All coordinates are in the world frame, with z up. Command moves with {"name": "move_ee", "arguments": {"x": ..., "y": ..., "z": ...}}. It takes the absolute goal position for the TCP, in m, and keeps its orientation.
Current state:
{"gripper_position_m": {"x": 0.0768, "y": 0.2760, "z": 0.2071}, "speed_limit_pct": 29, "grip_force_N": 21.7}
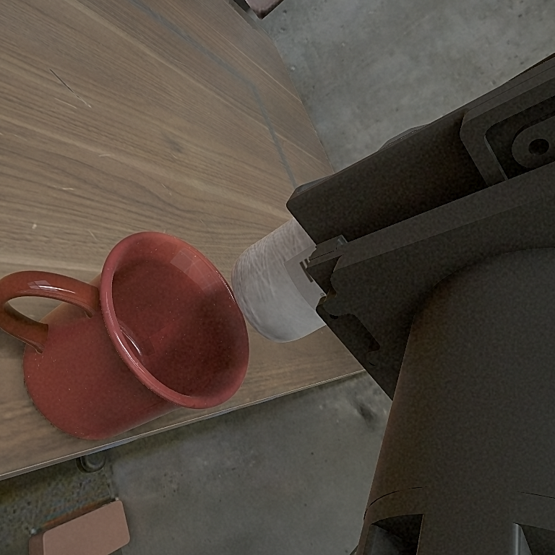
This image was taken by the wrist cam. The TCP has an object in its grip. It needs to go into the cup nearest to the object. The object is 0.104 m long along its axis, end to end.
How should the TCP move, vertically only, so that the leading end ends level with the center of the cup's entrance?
{"name": "move_ee", "arguments": {"x": 0.0768, "y": 0.2760, "z": 0.1755}}
